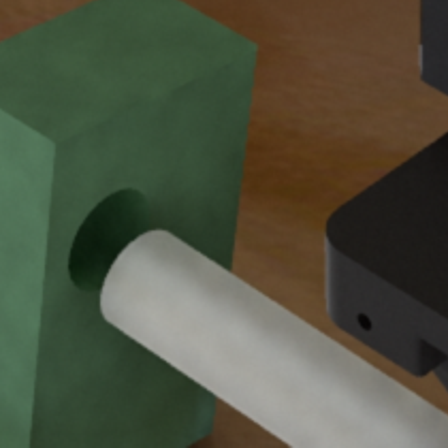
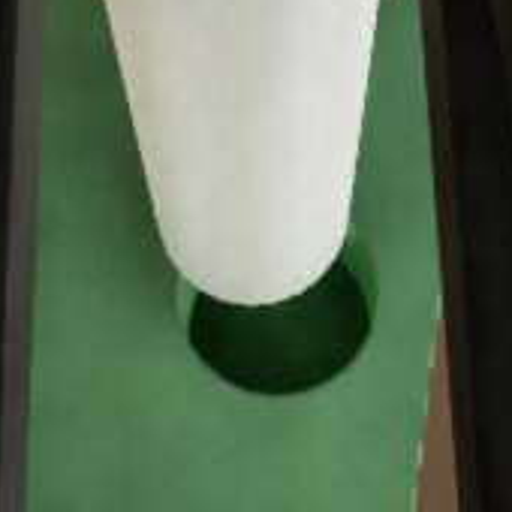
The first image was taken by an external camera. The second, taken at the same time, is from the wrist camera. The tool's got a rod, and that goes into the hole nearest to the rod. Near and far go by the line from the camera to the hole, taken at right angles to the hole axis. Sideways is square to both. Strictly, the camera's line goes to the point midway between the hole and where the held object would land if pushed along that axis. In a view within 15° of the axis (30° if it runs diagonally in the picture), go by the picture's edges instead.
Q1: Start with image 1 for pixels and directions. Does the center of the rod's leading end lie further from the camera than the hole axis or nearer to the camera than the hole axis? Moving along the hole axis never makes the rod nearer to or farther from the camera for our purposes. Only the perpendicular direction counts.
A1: further
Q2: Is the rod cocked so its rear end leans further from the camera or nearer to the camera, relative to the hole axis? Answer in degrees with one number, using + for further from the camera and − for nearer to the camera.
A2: 0.4
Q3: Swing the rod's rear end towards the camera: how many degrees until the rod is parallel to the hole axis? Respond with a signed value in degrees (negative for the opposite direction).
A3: 0.4
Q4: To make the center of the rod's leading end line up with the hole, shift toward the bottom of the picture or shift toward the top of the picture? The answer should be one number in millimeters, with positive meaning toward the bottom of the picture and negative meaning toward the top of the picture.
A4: -2.5
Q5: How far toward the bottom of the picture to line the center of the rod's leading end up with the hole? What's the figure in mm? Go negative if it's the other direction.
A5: -2.5
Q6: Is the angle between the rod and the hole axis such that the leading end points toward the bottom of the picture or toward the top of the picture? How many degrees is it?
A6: 1.1 degrees up
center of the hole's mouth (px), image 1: (109, 240)
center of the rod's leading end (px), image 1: (139, 277)
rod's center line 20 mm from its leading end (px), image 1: (229, 337)
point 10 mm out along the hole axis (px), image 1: (154, 268)
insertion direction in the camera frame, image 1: [-0.69, -0.42, 0.58]
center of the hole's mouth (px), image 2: (277, 291)
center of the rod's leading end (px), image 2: (253, 208)
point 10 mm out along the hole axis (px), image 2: (276, 271)
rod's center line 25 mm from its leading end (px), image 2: (249, 137)
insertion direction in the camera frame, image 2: [-0.01, 0.39, 0.92]
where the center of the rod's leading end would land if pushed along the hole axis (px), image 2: (254, 218)
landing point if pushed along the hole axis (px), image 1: (120, 265)
